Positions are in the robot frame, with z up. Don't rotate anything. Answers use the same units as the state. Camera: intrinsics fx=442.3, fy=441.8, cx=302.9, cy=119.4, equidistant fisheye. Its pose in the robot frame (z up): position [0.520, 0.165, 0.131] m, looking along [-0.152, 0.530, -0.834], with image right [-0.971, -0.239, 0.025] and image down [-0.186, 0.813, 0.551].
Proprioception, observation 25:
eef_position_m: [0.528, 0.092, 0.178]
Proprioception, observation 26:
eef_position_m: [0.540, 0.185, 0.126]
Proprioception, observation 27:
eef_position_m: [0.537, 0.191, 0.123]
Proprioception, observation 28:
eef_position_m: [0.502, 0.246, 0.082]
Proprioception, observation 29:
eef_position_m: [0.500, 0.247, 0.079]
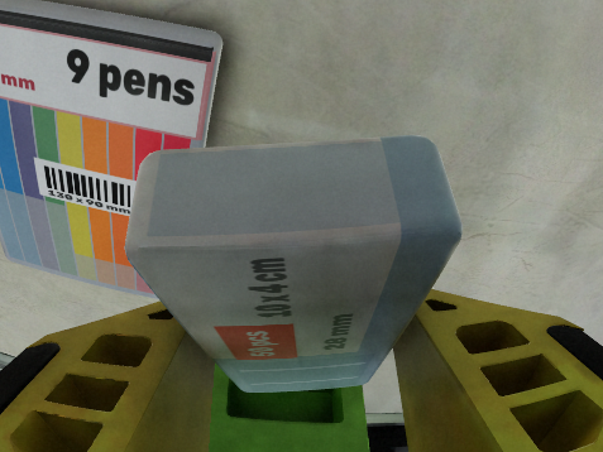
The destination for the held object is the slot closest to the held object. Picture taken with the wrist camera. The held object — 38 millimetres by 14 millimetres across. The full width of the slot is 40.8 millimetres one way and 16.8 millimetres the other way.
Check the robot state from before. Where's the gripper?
[0.500, 0.247, 0.079]

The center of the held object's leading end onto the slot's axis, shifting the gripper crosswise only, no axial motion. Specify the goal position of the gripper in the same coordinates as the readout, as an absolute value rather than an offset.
[0.500, 0.247, 0.080]
